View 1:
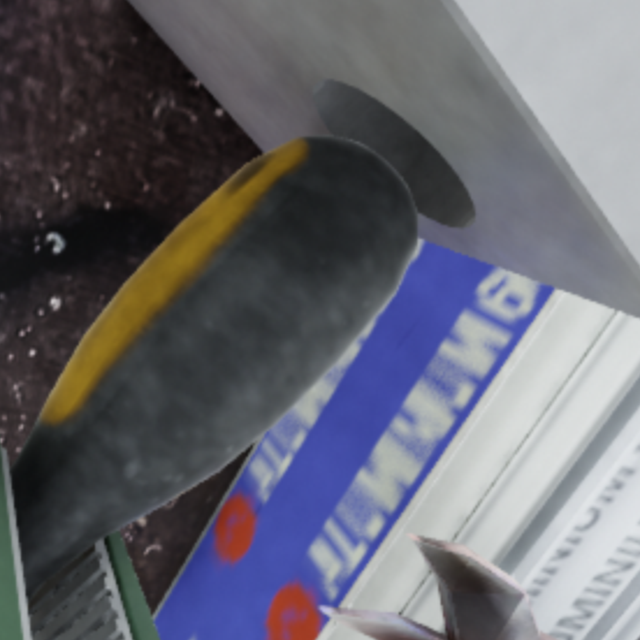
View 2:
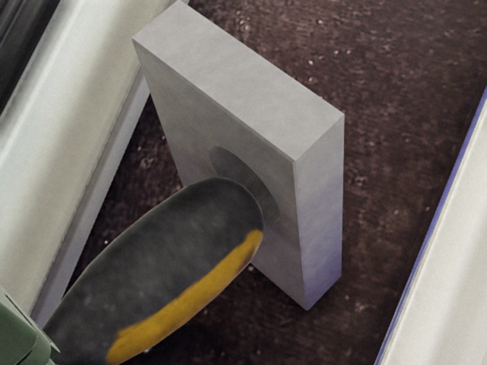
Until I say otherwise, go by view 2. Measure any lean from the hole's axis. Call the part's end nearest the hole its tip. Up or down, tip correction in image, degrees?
Up 3°
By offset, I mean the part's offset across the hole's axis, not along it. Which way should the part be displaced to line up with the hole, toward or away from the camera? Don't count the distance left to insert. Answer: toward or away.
toward
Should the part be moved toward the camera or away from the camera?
toward the camera
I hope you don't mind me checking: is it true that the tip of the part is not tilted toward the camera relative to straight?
Yes
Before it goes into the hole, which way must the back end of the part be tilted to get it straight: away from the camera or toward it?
The back end must be tilted 4° away from the camera.
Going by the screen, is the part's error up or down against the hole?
The error is down on the screen.
